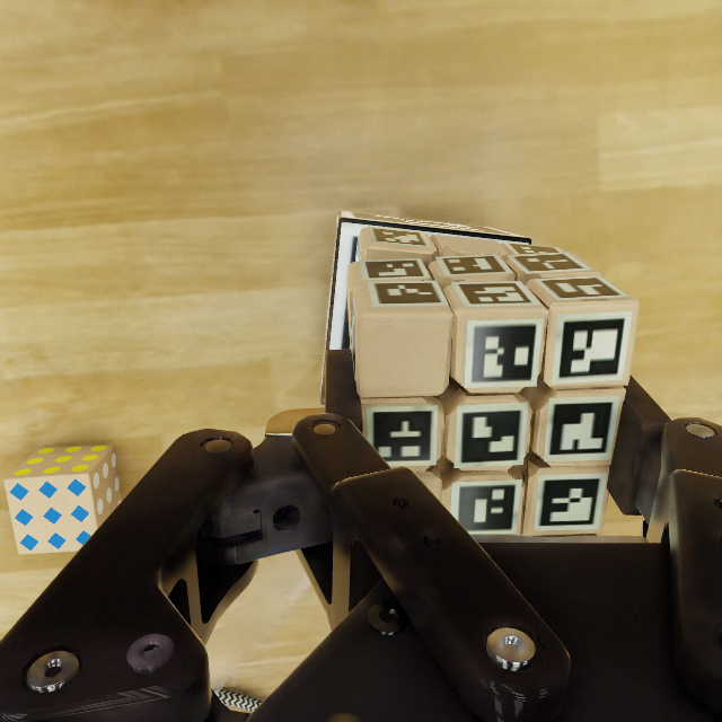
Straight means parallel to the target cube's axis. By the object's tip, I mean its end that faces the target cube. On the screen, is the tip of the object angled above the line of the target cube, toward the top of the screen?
Yes
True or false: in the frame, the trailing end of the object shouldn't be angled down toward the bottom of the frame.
True
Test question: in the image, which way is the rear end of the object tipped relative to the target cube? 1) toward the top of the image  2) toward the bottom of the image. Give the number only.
2
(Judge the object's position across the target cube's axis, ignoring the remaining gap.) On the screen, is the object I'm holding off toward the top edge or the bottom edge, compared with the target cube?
bottom
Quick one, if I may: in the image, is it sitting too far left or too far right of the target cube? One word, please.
right
